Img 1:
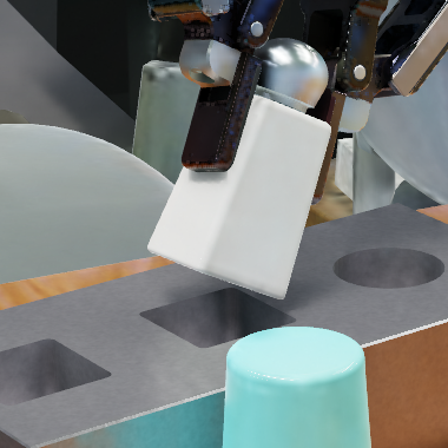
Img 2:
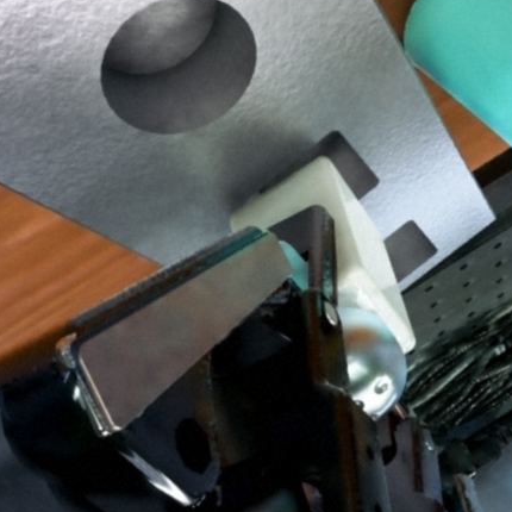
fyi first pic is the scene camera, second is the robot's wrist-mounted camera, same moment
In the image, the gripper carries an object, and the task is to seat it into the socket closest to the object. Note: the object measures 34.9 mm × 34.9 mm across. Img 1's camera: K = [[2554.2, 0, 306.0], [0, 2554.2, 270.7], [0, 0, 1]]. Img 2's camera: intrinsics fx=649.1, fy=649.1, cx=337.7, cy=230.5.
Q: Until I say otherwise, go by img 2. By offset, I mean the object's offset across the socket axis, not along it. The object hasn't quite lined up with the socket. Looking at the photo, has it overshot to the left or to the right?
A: It has overshot to the left.
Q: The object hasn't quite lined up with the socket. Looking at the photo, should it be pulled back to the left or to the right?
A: It should be pulled back to the right.
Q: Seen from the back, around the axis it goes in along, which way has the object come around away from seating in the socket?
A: Clockwise
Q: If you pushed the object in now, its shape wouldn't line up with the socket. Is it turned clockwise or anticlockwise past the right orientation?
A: It's turned clockwise past it.
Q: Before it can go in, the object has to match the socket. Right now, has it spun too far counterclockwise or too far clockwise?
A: clockwise
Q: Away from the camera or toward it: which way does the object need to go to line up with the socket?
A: away
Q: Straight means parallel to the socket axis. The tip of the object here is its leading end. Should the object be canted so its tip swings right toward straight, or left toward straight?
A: Left
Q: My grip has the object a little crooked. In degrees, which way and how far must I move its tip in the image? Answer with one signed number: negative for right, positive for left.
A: 8°
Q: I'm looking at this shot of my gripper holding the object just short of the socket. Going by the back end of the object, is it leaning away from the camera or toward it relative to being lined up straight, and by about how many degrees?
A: Toward the camera, 28°
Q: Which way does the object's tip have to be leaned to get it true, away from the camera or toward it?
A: Toward
